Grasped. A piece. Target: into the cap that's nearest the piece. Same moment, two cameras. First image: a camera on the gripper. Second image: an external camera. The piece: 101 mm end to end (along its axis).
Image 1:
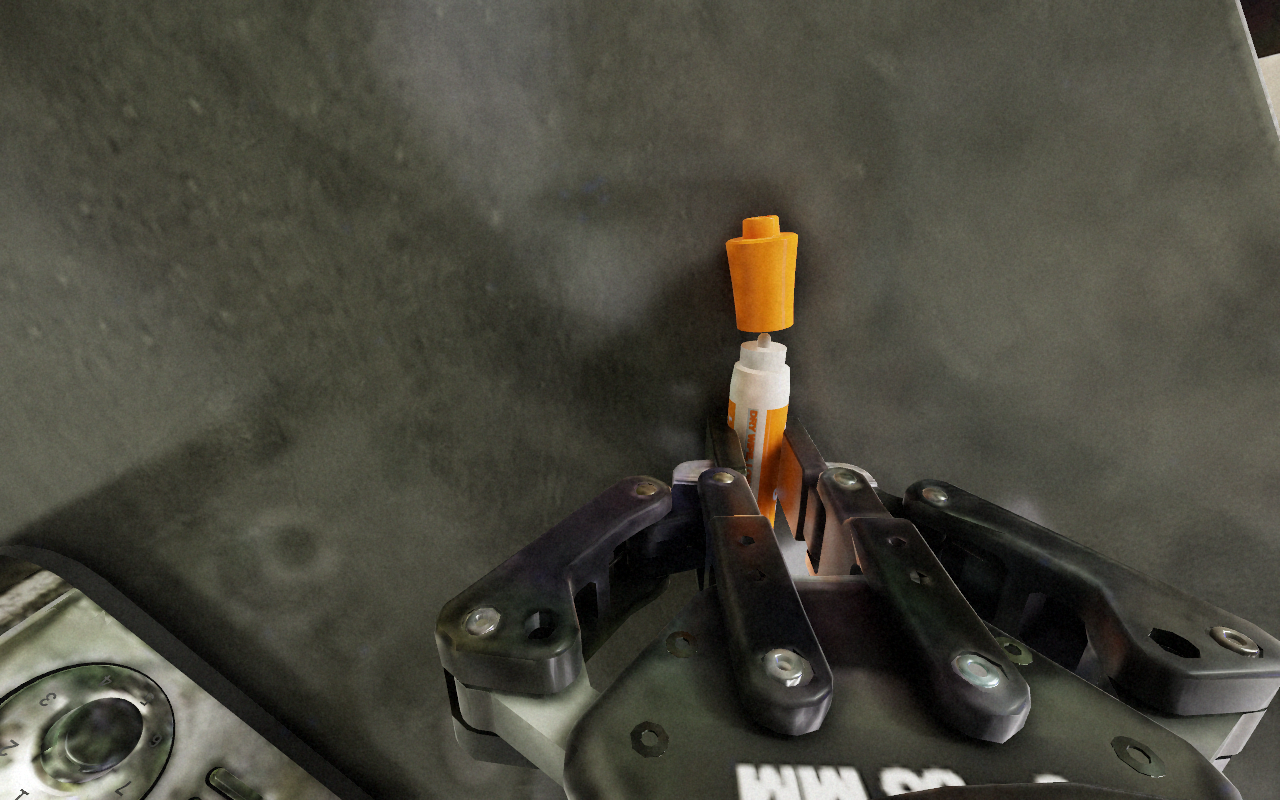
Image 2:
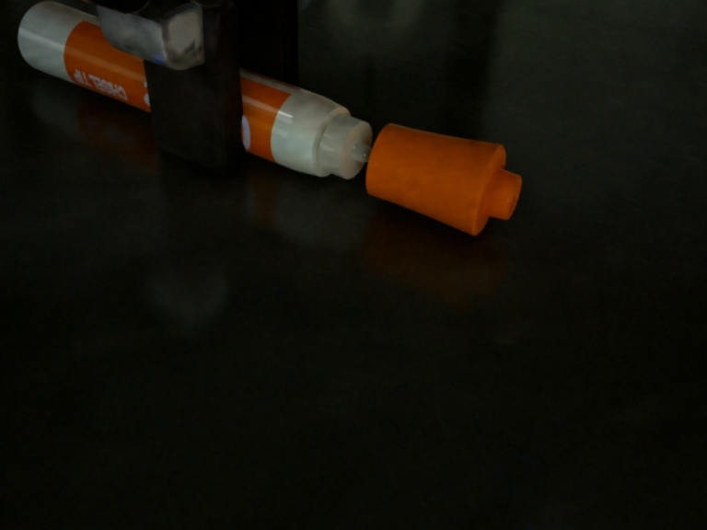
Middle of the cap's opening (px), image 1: [764, 325]
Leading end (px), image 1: [765, 332]
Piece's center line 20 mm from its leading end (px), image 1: [758, 398]
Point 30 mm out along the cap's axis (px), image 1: [768, 422]
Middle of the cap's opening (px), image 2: [381, 159]
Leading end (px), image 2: [371, 156]
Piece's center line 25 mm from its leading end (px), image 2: [276, 121]
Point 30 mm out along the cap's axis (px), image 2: [257, 123]
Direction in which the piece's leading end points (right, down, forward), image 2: [0.83, 0.37, -0.41]
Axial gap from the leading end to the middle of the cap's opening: 2.2 mm
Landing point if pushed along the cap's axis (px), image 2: [381, 159]
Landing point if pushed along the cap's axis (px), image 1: [764, 325]

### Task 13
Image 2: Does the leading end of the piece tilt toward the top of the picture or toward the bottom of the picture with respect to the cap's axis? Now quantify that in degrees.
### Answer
Down, 4°

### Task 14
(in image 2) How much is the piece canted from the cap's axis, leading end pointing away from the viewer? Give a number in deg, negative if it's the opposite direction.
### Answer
-7
